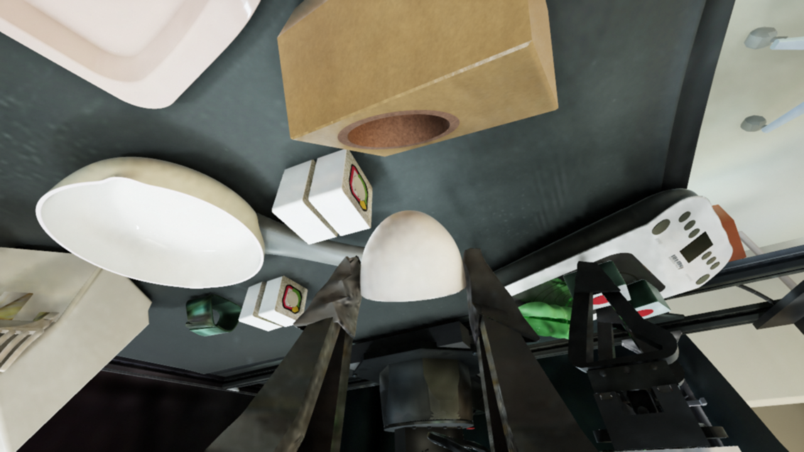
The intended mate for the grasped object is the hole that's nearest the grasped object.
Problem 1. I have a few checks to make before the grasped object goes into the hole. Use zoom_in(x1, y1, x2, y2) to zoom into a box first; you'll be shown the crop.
zoom_in(230, 0, 550, 320)
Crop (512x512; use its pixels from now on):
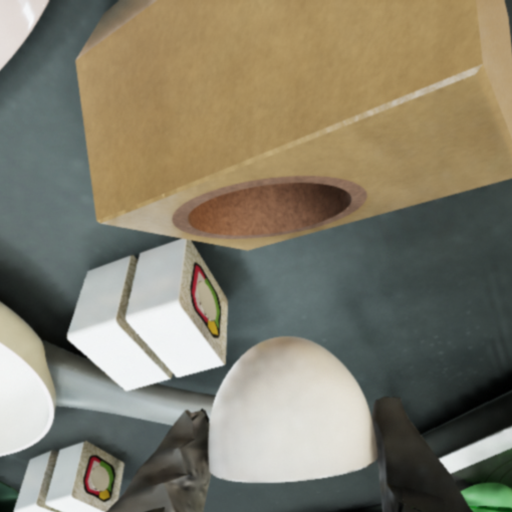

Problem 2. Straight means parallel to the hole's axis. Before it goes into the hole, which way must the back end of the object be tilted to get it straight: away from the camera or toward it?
The back end must be tilted 3° away from the camera.

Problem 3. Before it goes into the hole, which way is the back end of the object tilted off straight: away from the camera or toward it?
The back end is tilted 3° toward the camera.

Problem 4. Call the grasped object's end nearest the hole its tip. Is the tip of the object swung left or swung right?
It's swung right.

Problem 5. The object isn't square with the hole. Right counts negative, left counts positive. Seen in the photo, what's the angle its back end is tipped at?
2°

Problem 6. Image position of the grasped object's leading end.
(282, 336)

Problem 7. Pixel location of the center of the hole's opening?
(269, 213)

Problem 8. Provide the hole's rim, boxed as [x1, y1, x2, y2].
[187, 182, 351, 235]

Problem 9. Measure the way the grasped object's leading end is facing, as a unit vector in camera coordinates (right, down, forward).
[-0.09, -1.00, 0.03]

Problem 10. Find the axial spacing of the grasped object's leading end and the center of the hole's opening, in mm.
29

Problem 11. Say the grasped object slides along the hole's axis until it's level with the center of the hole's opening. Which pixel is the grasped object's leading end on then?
(266, 212)
